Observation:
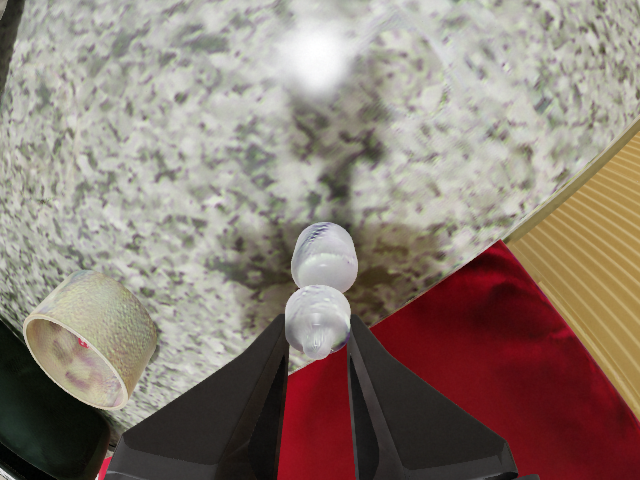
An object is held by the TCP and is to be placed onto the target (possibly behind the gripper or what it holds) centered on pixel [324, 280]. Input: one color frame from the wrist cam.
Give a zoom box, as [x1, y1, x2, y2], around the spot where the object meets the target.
[260, 230, 410, 380]
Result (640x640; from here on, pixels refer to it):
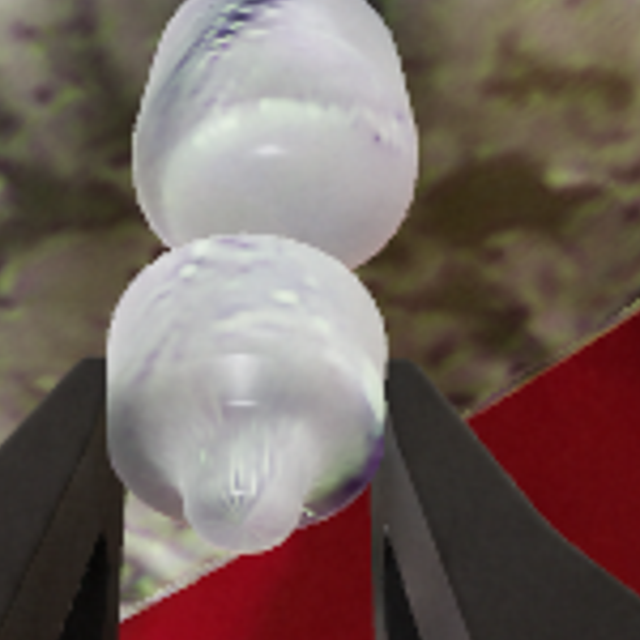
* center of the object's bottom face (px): (247, 337)
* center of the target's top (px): (273, 214)
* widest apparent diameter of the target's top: 174 px
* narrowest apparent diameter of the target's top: 144 px
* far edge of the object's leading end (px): (245, 434)
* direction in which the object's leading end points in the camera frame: [0.01, -0.48, 0.88]
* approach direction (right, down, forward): [0.02, -0.44, 0.90]
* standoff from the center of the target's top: 21.9 mm
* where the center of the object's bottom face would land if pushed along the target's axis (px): (254, 196)
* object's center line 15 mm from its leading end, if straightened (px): (242, 460)
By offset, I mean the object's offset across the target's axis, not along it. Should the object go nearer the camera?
No
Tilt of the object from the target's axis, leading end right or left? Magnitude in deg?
1 degree left
